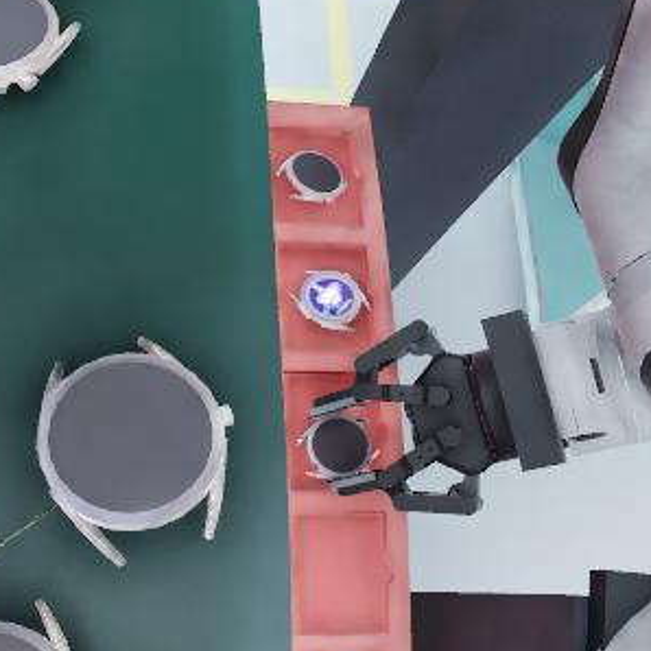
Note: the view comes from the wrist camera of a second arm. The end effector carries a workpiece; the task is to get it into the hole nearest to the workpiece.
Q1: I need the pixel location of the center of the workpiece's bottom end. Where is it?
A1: (337, 448)

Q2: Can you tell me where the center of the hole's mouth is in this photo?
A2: (335, 430)

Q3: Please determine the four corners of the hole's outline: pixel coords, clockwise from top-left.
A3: (277, 369), (383, 372), (390, 491), (283, 491)

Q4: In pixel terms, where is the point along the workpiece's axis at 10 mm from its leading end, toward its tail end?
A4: (339, 445)

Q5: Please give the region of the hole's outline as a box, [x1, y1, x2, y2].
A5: [277, 369, 390, 491]

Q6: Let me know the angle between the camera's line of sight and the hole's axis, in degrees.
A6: 18.0

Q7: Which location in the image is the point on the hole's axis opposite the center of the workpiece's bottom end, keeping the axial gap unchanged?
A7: (338, 427)

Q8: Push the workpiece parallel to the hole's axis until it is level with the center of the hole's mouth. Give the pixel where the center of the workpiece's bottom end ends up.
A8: (333, 450)

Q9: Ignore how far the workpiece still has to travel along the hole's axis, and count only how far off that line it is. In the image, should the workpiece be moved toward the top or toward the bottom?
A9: Top

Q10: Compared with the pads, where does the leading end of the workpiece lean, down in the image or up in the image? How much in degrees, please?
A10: Unclear from this view: somewhere between 21.0° up and 15.0° down. I'd look again from closer, or from another side.
